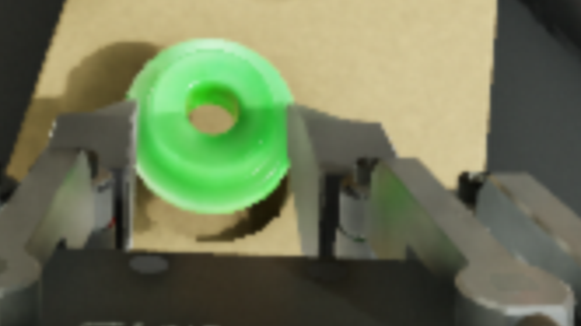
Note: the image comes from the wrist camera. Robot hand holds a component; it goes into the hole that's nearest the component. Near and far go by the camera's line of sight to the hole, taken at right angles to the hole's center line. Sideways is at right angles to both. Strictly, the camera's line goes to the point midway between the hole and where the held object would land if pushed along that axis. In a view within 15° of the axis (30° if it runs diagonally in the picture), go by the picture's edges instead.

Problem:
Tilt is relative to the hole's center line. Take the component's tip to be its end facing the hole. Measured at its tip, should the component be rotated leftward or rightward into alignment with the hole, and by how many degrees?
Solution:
Leftward, 6°

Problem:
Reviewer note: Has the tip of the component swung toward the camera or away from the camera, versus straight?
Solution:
The tip has swung 11° away from the camera.

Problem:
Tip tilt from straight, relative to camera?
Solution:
11° away from the camera.

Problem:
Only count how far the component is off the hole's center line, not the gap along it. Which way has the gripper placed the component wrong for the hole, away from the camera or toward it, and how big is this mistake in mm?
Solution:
Toward the camera, 2.9 mm.
